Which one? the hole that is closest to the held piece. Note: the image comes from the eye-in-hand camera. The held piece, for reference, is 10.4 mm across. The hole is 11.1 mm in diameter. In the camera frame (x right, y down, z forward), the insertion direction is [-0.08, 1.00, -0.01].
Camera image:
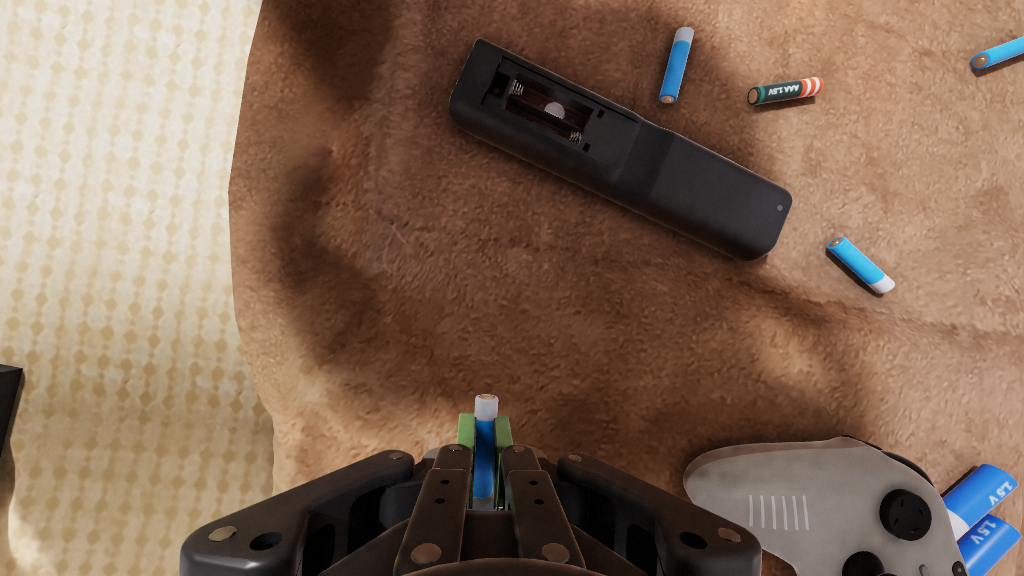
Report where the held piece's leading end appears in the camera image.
(481, 495)
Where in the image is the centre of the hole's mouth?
(480, 501)
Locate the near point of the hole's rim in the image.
(480, 508)
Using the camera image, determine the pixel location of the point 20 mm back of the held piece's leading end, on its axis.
(483, 450)
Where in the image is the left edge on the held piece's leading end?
(469, 494)
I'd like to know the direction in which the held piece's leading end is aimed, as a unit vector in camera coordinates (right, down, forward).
[-0.06, 1.00, -0.02]
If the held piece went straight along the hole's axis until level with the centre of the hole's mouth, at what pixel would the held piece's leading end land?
(480, 497)
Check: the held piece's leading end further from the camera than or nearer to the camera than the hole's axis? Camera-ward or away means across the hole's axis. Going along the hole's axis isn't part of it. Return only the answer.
further
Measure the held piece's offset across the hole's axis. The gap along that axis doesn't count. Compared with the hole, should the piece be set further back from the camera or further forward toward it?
Further forward
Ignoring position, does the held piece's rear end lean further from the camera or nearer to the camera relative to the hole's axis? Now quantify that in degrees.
0°
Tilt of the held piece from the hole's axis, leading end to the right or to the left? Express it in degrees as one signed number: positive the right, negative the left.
1
